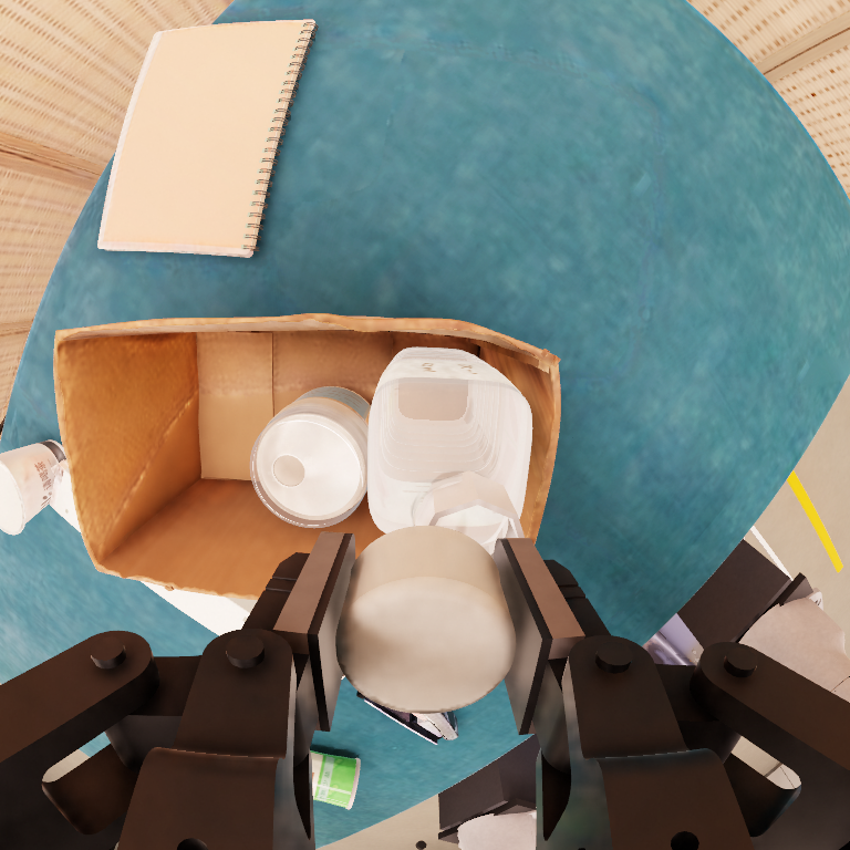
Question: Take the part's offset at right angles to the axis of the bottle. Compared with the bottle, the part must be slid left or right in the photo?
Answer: Right
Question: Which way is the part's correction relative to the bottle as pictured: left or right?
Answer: Right
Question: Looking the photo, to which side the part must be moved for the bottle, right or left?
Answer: Right
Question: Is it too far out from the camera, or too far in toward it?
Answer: Too far out from the camera, 1.9 mm.
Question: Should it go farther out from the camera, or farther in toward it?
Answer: Farther in toward the camera, 1.9 mm.
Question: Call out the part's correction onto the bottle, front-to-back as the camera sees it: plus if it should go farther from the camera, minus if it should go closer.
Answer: -1.9 mm
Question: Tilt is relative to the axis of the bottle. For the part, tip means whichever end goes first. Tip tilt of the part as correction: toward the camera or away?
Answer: As correction, the tip should be tilted 3.1° toward the camera.
